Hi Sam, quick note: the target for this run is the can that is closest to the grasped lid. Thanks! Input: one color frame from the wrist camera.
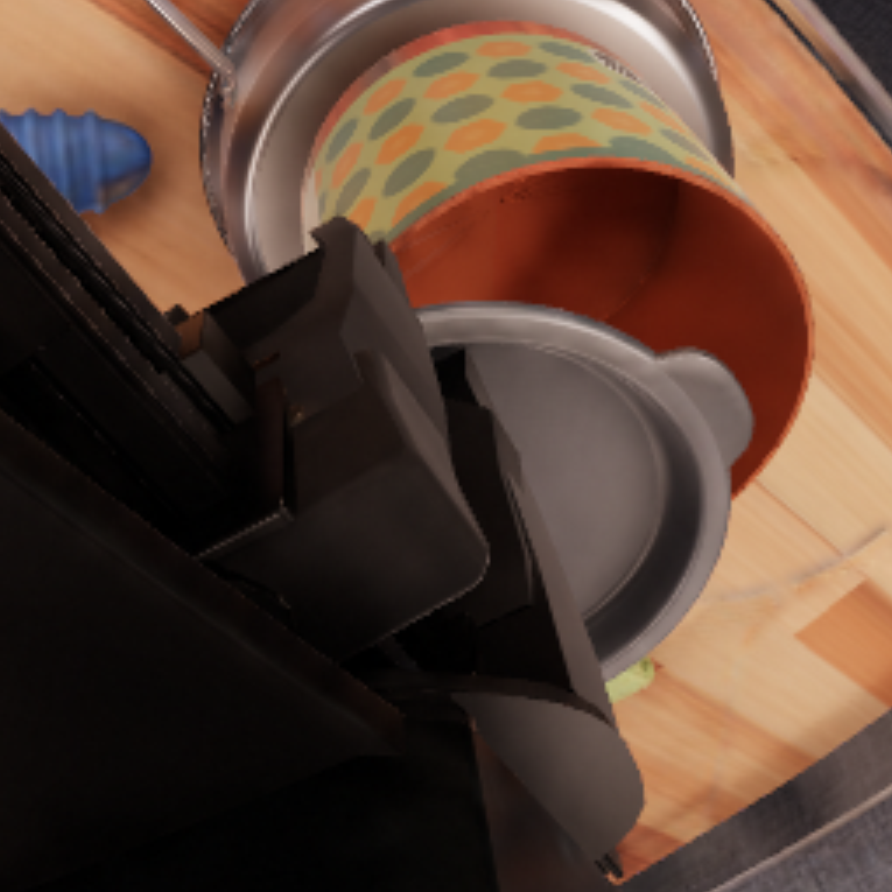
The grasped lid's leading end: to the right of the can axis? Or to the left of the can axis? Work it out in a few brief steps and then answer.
Leading end at [453, 518], can at [577, 392]
Gap along the axis ≈ 10.0 mm
Pushed straight in, it lands at [443, 466]
Its miss has a component of 149.4 px to the left
Scale that way ≈ 7.98 px/mm
Offset = 149.4 / 7.98 = 18.7 mm
Answer: Left
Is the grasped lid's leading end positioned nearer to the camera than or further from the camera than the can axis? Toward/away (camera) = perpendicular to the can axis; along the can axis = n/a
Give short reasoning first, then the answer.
Leading end at [453, 518], can at [577, 392]
Gap along the axis ≈ 10.0 mm
Pushed straight in, it lands at [443, 466]
Its miss has a component of 35.7 px further from the camera
Scale that way ≈ 6.24 px/mm
Offset = 35.7 / 6.24 = 5.7 mm
Answer: Further
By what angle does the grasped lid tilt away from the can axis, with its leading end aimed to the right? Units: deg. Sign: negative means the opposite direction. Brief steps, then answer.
Leading end at [453, 518]
10 mm back along its center line: [465, 575]
If it were straight, that would be at [464, 576]
The difference has a component of 1.2 px to the right
At about 8.75 px/mm, that's 1.2 / 8.75 = 0.1 mm
Its rear end leans asin(0.1 / 10) = 1° that way, so its leading end points to the left
Answer: -1
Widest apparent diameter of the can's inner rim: 487 px
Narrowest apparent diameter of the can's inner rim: 390 px
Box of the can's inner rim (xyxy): [330, 167, 807, 569]
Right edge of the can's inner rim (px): [808, 331]
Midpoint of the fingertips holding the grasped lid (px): [332, 362]
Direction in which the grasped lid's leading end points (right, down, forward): [-0.10, -0.68, 0.72]
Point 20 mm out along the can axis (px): [616, 497]
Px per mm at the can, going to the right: 8.0
